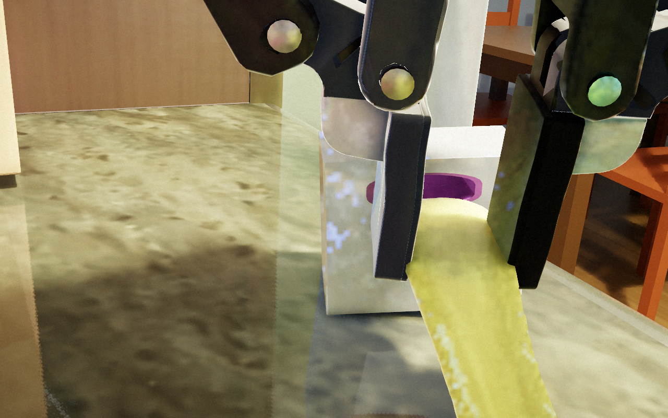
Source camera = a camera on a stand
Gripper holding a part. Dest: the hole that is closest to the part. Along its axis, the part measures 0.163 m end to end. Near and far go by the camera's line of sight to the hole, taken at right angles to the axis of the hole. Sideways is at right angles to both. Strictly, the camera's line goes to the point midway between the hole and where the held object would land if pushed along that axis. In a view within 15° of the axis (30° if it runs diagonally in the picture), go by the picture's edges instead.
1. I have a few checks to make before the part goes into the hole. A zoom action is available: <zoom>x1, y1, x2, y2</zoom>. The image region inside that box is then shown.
<zoom>290, 80, 610, 400</zoom>
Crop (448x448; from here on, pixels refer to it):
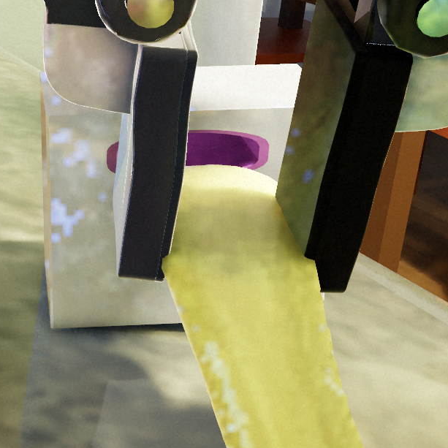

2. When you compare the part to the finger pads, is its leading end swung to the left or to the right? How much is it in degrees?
1° left

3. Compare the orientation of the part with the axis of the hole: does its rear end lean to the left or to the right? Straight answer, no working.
Left

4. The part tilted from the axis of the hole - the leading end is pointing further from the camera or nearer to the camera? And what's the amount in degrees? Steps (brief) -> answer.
Leading end at (205, 170)
50 mm back along its center line: (261, 300)
If it were straight, that would be at (281, 308)
The difference has a component of 15.3 px nearer to the camera
At about 6.82 px/mm, that's 15.3 / 6.82 = 2.2 mm
Its rear end leans asin(2.2 / 50) = 3° that way, so its leading end points further from the camera
=> 3° further

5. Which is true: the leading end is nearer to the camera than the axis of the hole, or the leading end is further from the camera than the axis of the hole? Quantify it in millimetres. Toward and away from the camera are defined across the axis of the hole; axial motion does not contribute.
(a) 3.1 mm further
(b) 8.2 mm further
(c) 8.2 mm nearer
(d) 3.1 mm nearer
d

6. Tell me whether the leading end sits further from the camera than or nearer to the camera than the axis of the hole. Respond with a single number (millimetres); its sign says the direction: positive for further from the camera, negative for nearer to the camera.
-3.1

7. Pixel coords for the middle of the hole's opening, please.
(188, 155)

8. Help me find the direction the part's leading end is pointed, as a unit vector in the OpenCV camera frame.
[-0.01, -0.34, 0.94]

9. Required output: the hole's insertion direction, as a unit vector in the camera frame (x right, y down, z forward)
[-0.06, -0.36, 0.93]

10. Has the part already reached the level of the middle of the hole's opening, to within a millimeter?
No

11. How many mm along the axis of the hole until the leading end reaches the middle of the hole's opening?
17.2 mm

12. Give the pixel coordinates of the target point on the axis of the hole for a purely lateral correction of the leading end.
(205, 188)

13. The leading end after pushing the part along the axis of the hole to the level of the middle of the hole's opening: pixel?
(187, 138)
